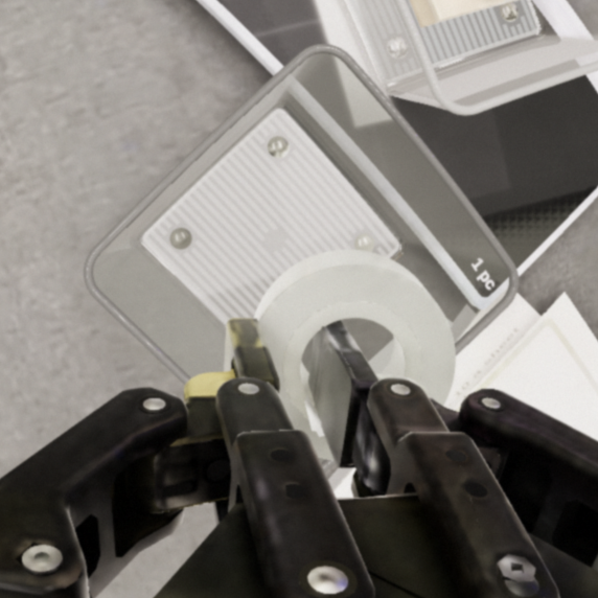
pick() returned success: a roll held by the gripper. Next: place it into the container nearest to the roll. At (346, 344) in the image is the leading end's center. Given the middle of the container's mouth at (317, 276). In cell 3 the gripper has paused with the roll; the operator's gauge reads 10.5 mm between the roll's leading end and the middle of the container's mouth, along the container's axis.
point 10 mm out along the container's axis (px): (325, 283)
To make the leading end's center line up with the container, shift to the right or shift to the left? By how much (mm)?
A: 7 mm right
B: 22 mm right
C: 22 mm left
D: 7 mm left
D
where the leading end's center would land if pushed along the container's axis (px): (337, 333)
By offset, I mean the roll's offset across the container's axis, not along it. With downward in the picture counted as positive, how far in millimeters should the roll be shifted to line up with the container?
-17 mm
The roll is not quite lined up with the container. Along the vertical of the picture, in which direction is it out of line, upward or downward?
Downward
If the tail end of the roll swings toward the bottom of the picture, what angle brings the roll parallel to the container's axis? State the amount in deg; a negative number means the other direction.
-3
